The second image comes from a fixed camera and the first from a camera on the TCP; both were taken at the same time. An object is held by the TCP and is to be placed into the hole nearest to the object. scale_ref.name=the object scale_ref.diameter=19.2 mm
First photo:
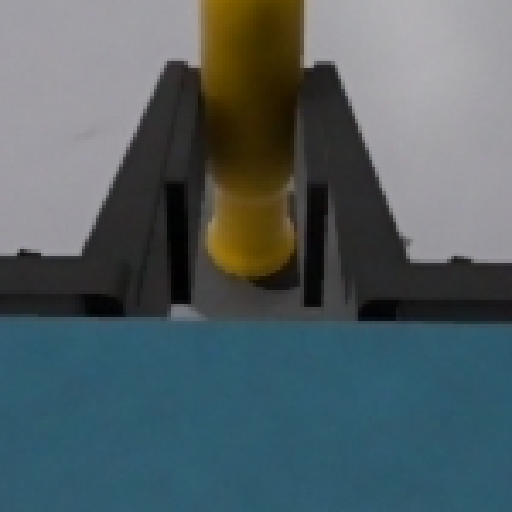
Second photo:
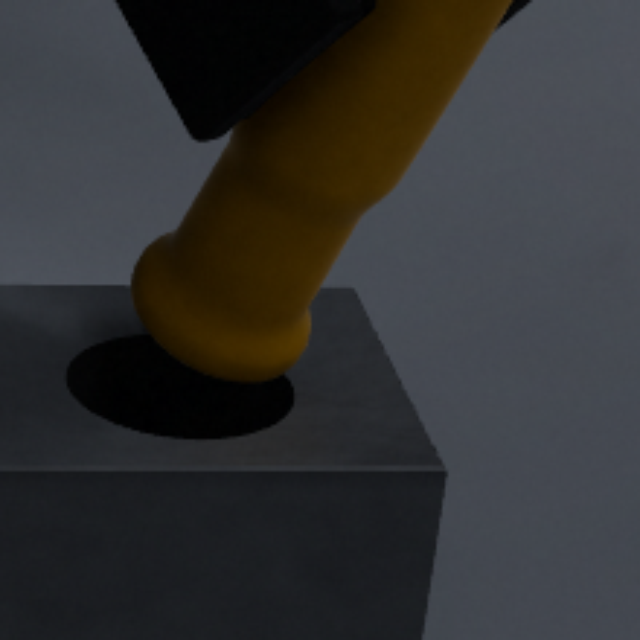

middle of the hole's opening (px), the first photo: (276, 239)
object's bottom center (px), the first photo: (250, 243)
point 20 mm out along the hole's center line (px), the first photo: (284, 214)
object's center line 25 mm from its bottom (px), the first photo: (251, 166)
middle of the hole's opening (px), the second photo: (180, 385)
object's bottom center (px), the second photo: (212, 320)
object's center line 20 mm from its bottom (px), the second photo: (293, 180)
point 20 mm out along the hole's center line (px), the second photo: (200, 205)
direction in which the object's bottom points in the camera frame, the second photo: [-0.37, 0.66, 0.65]
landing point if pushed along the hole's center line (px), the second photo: (207, 361)
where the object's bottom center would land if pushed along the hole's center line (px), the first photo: (249, 249)
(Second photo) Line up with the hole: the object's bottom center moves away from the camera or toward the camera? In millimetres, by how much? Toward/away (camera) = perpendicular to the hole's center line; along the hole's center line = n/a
6.2 mm toward
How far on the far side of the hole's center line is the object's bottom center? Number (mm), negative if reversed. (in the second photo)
6.2
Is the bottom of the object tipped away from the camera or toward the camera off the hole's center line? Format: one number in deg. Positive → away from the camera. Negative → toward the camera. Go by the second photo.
14
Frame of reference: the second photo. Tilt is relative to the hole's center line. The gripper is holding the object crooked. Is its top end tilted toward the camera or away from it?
toward
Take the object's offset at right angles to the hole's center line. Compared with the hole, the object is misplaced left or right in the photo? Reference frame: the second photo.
Right
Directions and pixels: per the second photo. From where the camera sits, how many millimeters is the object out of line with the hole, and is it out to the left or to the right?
2.5 mm, to the right
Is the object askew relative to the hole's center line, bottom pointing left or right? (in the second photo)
left
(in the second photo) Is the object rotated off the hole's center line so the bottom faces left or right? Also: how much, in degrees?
19° left
